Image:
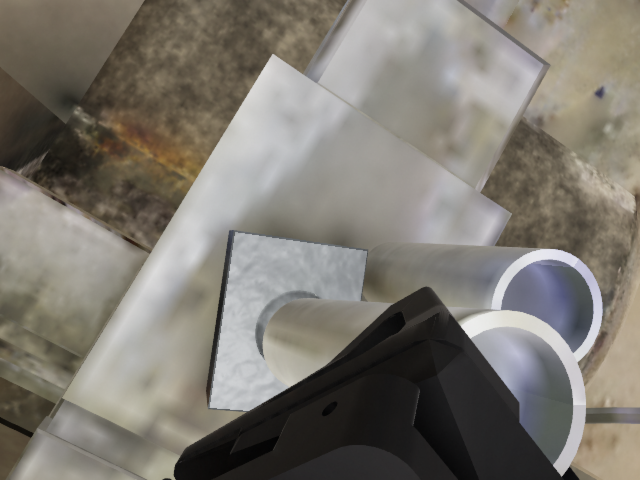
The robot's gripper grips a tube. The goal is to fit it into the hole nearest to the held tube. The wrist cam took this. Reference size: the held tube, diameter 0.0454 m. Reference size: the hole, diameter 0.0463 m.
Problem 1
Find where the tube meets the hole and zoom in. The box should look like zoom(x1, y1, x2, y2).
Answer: zoom(230, 240, 420, 430)
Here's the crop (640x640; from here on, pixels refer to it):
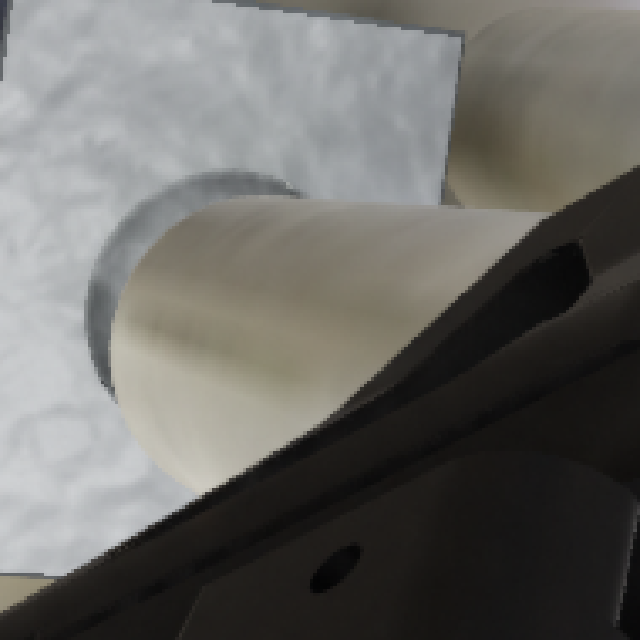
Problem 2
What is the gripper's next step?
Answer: Swing the tube's rear end 5° left and 5° toward the bottom of the picture, pivoting on its leading end. Move the tube 0.7 mm toward the top of the picture. Then push it straight in.
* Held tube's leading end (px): (258, 347)
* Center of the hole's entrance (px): (225, 310)
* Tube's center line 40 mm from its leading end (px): (345, 375)
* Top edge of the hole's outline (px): (225, 169)
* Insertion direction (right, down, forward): [-0.22, -0.01, 0.98]
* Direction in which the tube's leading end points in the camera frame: [-0.31, 0.08, 0.95]
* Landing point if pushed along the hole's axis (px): (224, 314)
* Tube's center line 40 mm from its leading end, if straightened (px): (318, 404)
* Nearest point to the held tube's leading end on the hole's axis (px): (260, 343)
